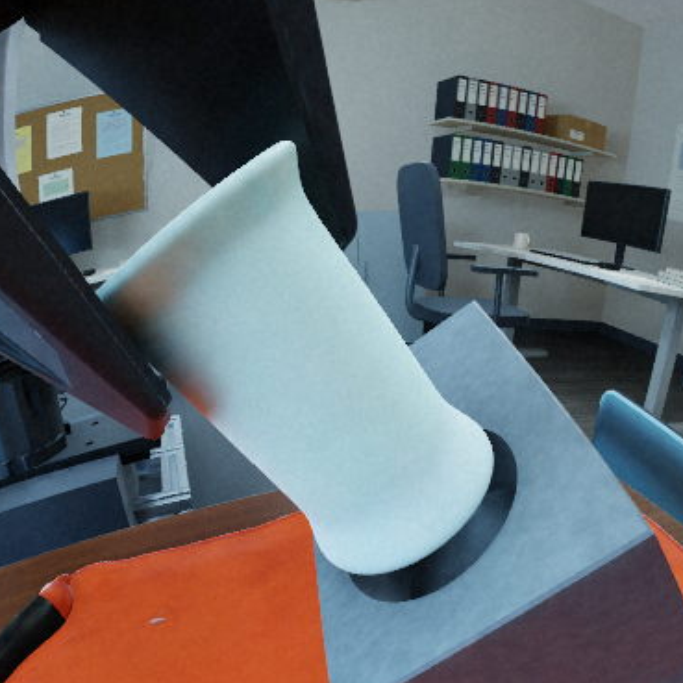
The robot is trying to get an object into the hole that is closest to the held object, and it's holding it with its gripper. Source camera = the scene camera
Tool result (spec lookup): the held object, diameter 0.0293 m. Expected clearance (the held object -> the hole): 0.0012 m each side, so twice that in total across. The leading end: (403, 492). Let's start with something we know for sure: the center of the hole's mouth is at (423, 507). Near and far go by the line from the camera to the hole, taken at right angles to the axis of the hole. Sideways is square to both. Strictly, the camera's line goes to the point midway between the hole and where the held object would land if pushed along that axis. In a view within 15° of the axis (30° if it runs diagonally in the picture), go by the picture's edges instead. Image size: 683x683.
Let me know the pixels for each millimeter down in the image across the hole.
6.6
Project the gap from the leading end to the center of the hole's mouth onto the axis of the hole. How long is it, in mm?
4.5 mm
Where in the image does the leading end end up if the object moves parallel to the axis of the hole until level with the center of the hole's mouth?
(421, 508)
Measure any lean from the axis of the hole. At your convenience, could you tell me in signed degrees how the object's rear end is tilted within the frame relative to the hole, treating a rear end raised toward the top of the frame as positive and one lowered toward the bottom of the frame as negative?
+6°
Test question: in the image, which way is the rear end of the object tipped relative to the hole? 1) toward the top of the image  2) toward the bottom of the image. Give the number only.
1
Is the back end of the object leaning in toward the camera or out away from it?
toward
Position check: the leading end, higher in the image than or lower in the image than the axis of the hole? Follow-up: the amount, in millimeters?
0.4 mm lower
